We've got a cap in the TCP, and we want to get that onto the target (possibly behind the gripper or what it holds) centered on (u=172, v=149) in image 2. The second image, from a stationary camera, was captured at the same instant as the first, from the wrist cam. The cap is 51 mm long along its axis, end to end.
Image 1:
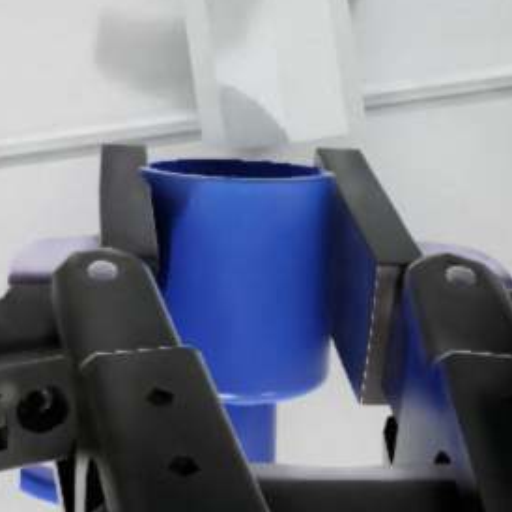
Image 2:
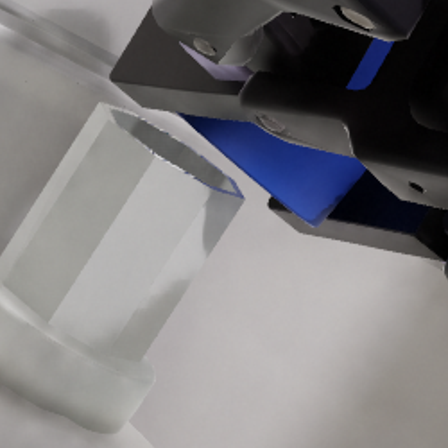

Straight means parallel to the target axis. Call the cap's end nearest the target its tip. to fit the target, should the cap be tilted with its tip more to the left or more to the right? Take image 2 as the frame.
right

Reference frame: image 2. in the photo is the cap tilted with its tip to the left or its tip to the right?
left

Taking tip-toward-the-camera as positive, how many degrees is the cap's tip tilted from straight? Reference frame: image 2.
6 degrees

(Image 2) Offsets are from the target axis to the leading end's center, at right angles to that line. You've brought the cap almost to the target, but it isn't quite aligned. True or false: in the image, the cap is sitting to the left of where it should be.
False

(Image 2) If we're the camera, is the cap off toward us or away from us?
away from us
